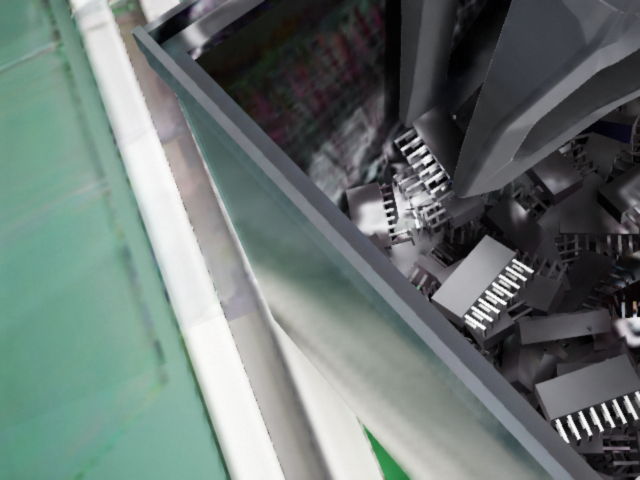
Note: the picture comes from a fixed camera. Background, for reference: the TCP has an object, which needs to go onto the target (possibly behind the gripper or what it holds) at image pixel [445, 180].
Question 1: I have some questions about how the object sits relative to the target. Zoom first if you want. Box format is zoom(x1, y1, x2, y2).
zoom(370, 90, 560, 280)
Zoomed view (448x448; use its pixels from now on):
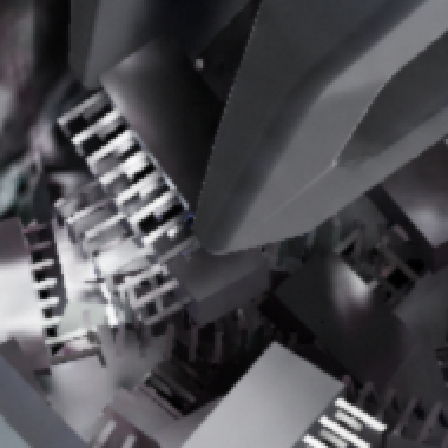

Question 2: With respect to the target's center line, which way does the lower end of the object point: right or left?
Right

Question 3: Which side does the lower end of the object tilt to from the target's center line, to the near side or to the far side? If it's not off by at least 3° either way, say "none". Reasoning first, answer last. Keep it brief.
If it were straight, the object would be seen about 36° from end-on
It's seen about 18° from end-on
Its tail end leans 36 - 18 = 18° to the near side, so its lower end points to the far side
Answer: Far side
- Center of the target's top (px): (178, 212)
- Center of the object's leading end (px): (171, 163)
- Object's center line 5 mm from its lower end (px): (166, 148)
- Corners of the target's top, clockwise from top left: (90, 165), (161, 126), (269, 262), (196, 303)
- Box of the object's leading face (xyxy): [71, 53, 287, 275]
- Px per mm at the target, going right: 9.8
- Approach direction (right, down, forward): [0.16, 0.52, 0.84]
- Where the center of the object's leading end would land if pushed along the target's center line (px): (176, 212)
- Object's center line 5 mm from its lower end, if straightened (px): (168, 134)
